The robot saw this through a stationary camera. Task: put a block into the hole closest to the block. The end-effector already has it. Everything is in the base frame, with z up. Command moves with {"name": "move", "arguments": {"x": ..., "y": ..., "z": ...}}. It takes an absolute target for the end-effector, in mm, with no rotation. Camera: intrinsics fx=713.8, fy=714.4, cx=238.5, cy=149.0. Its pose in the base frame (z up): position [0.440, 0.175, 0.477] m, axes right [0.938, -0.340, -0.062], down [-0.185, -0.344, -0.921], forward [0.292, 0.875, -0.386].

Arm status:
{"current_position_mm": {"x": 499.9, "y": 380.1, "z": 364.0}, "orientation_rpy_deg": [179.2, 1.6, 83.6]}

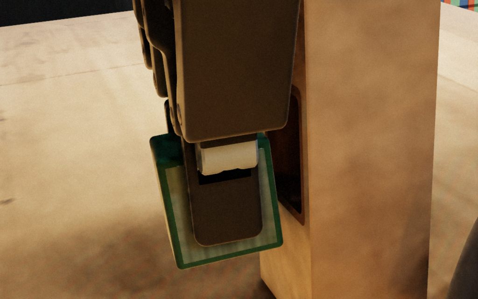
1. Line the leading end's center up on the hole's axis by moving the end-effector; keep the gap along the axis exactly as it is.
{"name": "move", "arguments": {"x": 499.9, "y": 379.3, "z": 375.9}}
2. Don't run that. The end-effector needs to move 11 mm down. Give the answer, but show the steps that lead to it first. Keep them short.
Now at {"x": 499.9, "y": 380.1, "z": 364.0}
Move by {"x": 0.0, "y": 0.0, "z": -11.0}
x: 499.9 + 0.0 = 499.9
y: 380.1 + 0.0 = 380.1
z: 364.0 - 11.0 = 353.0
=> {"name": "move", "arguments": {"x": 499.9, "y": 380.1, "z": 353.0}}
